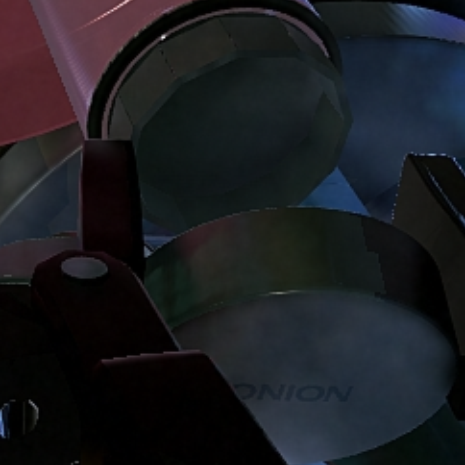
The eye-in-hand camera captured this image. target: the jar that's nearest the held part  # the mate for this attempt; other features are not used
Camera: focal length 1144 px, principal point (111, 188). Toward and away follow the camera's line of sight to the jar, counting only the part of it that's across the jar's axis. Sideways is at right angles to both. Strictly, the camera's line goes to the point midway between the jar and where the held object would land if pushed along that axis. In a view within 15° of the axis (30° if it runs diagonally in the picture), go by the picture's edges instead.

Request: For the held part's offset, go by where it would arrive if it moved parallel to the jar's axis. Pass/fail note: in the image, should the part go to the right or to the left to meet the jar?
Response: To the right
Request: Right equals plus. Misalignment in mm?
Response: -5.9 mm
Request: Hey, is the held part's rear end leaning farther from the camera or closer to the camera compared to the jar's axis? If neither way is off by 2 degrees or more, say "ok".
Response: ok
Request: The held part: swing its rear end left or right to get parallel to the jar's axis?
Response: Right
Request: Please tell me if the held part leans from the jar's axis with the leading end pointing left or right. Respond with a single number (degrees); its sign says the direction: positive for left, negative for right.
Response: -16
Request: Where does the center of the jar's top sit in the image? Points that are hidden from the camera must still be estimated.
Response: (239, 148)
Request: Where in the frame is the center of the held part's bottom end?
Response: (277, 308)
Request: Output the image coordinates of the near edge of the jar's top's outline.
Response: (196, 66)
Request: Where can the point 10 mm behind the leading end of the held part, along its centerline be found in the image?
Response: (286, 372)
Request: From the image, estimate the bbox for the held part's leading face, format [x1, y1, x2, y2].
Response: [117, 205, 441, 391]
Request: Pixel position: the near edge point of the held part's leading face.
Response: (224, 215)
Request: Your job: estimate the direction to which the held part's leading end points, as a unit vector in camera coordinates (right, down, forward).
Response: [-0.02, -0.76, 0.65]
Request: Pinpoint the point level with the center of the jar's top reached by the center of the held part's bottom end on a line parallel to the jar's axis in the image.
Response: (203, 164)
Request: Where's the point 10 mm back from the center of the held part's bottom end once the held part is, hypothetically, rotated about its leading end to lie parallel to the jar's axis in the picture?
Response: (306, 364)
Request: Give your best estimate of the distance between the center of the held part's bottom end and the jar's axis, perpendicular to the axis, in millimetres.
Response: 6.0 mm
